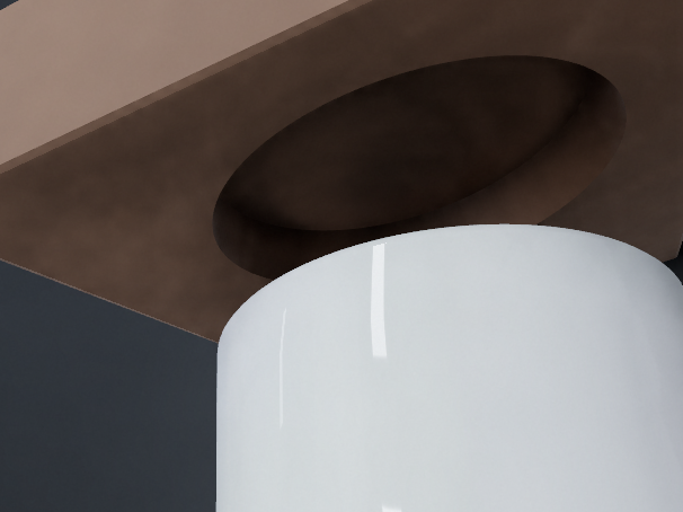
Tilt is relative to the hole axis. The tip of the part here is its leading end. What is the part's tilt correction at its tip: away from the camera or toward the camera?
The tip needs 11° toward the camera.

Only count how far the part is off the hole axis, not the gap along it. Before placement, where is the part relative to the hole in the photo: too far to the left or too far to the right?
It's too far to the left.

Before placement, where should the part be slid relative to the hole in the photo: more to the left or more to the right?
It should be slid more to the right.

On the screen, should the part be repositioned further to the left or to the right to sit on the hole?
It should be repositioned further to the right.

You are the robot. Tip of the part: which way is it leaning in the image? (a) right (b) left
a
